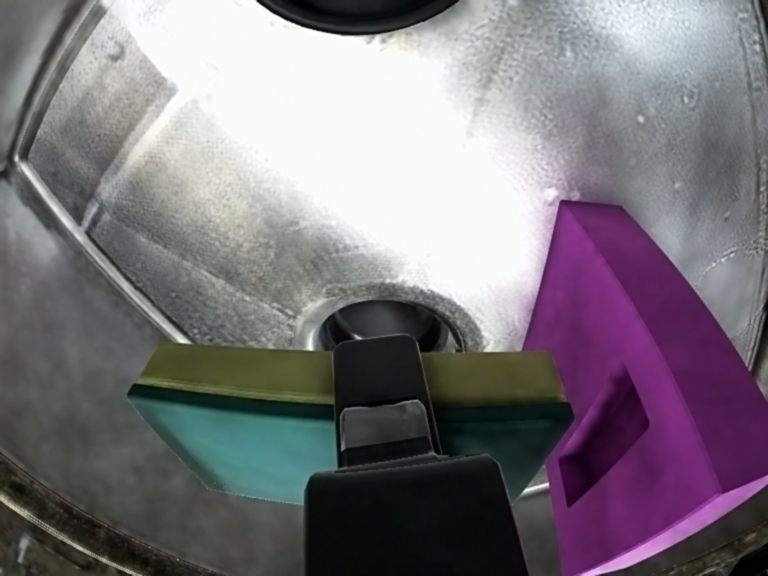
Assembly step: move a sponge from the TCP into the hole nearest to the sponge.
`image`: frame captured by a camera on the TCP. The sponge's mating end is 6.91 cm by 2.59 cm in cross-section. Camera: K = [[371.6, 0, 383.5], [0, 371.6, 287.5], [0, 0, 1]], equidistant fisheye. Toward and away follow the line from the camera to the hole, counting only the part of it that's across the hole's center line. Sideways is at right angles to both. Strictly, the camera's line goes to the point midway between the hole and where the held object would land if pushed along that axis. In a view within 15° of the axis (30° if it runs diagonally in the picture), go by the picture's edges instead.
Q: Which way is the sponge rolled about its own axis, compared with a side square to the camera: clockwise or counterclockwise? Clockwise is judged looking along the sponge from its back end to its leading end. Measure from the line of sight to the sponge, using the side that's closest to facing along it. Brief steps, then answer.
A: Across its leading end, its midline runs from (526, 410) to (539, 474)
Square to the camera, that would run from (531, 404) to (533, 477)
So it's rolled about 28° counterclockwise
Answer: counterclockwise

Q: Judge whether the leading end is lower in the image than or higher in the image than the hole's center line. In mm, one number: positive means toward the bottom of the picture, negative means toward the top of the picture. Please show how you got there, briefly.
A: Leading end at (533, 441), hole at (593, 445)
Gap along the axis ≈ 25.3 mm
Pushed straight in, it lands at (597, 434)
Its miss has a component of 10.6 px toward the top of the picture
Scale that way ≈ 2.71 px/mm
Offset = 10.6 / 2.71 = 3.9 mm
Answer: -3.9

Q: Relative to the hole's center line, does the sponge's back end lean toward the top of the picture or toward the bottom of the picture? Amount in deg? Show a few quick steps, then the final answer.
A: Leading end at (533, 441)
50 mm back along its center line: (385, 445)
If it were straight, that would be at (385, 443)
The difference has a component of 1.4 px toward the bottom of the picture
At about 2.95 px/mm, that's 1.4 / 2.95 = 0.5 mm
Its back end leans asin(0.5 / 50) = 1° that way, so its leading end points toward the top of the picture
Answer: 1 deg down

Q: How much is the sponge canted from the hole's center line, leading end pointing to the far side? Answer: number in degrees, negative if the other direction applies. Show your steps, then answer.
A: If it were straight, the sponge would be seen about 72° from end-on
It's seen about 71° from end-on
Its back end leans 72 - 71 = 1° to the near side, so its leading end points to the far side
Answer: 1

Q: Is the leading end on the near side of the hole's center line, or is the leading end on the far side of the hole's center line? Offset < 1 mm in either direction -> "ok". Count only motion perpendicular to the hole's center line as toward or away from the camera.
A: near side

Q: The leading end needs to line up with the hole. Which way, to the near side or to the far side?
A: far side

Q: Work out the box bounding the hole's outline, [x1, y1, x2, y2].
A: [557, 355, 650, 510]

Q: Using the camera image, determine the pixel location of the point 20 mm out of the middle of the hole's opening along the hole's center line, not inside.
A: (544, 451)

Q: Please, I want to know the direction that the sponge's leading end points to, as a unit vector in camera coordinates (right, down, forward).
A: [1.00, 0.00, -0.07]

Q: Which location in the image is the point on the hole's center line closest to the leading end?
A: (530, 452)

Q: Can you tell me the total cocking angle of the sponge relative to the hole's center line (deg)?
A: 1
